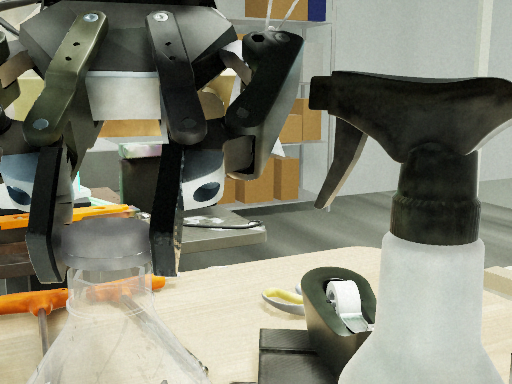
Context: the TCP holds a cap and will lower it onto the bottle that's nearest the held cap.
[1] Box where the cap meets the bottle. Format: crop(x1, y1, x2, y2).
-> crop(20, 200, 160, 340)
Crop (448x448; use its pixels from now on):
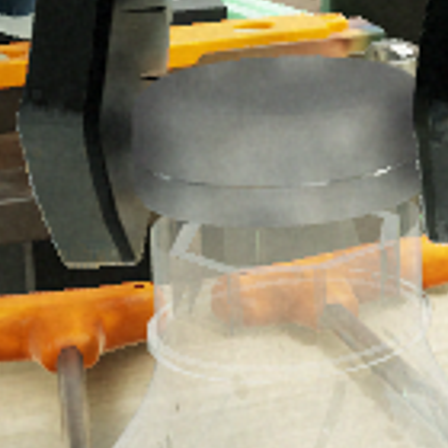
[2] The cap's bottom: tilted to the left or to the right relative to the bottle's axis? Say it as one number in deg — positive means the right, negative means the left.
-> -1
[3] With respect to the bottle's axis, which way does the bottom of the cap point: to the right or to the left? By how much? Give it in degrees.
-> 1° left
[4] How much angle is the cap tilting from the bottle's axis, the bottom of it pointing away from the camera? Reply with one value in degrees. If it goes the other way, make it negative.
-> -1
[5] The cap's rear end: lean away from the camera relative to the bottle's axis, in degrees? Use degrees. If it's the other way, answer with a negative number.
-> +1
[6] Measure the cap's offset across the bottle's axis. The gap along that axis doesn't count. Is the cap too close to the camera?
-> No.
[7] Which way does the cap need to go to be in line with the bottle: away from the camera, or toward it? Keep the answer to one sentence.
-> It needs to go toward the camera.
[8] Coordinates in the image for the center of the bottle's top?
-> [287, 233]
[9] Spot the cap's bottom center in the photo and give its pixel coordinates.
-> [285, 184]
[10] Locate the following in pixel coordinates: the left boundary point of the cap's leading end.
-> [134, 192]
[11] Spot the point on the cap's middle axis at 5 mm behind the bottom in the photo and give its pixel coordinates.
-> [283, 131]
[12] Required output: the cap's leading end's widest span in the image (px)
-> 296
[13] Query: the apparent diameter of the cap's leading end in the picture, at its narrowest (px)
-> 81
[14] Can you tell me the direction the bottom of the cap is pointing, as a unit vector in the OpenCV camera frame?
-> [-0.01, 0.98, 0.18]
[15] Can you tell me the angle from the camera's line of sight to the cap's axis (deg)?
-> 74
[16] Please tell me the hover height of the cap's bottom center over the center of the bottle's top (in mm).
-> 4.3
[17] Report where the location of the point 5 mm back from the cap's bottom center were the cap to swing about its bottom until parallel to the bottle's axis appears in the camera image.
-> [282, 131]
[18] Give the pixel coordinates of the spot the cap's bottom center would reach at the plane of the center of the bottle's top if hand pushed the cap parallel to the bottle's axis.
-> [287, 228]
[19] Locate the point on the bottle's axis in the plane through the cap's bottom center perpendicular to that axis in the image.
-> [285, 189]
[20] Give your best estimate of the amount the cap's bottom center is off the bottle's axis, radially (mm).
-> 1.5
